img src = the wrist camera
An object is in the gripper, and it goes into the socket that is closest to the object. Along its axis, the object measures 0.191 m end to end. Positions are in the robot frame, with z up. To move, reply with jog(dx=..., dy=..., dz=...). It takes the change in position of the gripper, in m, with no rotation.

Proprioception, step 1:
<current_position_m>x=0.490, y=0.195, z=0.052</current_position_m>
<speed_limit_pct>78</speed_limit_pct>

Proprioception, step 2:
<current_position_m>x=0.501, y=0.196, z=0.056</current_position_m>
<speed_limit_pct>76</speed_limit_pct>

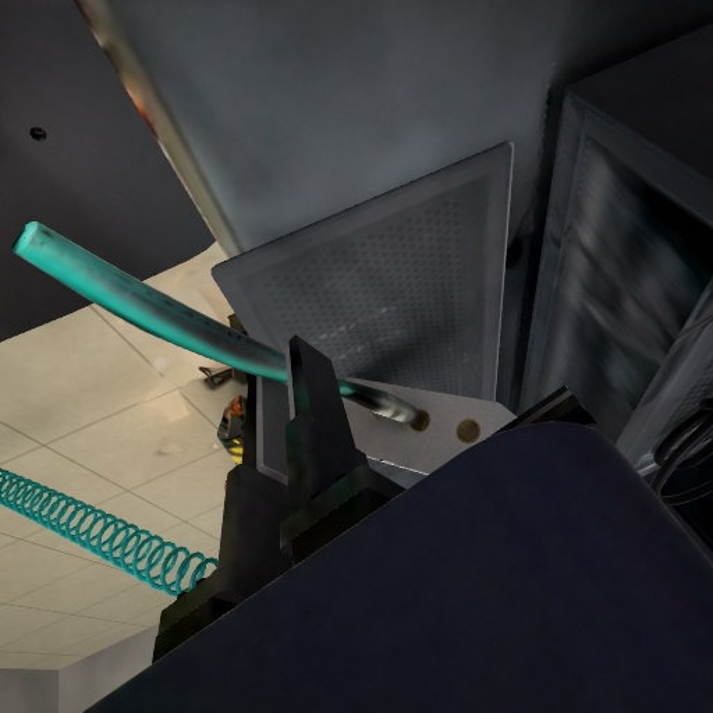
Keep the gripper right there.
jog(dx=0.000, dy=0.000, dz=0.000)
